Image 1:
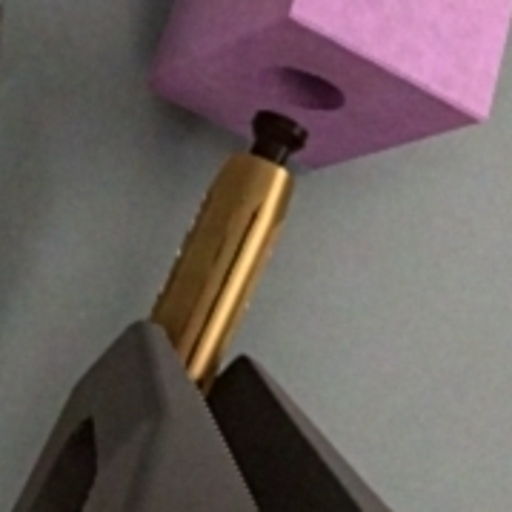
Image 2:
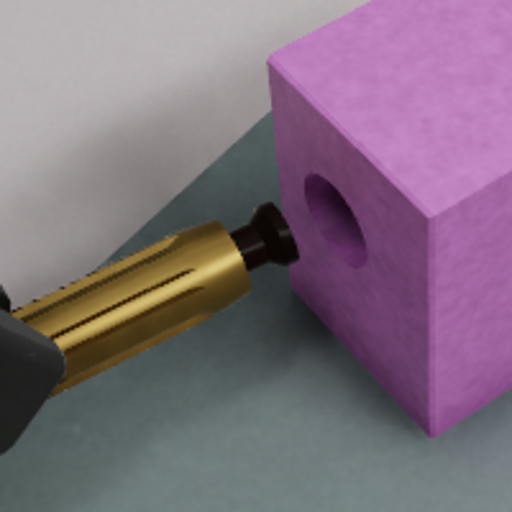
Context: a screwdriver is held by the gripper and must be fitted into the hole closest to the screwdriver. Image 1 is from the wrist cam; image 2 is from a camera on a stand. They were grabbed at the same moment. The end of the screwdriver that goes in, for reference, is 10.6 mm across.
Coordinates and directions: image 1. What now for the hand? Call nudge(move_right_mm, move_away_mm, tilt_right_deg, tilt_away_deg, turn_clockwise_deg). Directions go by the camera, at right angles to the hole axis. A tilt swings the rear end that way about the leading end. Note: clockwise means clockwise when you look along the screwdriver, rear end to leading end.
nudge(0.8, 1.9, 7, 0, 0)
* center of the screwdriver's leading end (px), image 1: (282, 124)
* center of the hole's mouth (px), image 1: (299, 89)
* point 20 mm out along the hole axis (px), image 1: (257, 229)
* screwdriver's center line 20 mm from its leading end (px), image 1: (220, 261)
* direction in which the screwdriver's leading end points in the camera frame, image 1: [0.42, -0.86, 0.29]
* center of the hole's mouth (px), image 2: (335, 221)
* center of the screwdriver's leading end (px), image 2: (284, 230)
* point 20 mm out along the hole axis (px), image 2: (193, 303)
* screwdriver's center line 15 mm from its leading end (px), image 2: (170, 286)
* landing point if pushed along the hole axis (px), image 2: (327, 206)
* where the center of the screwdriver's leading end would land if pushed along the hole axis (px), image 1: (295, 82)
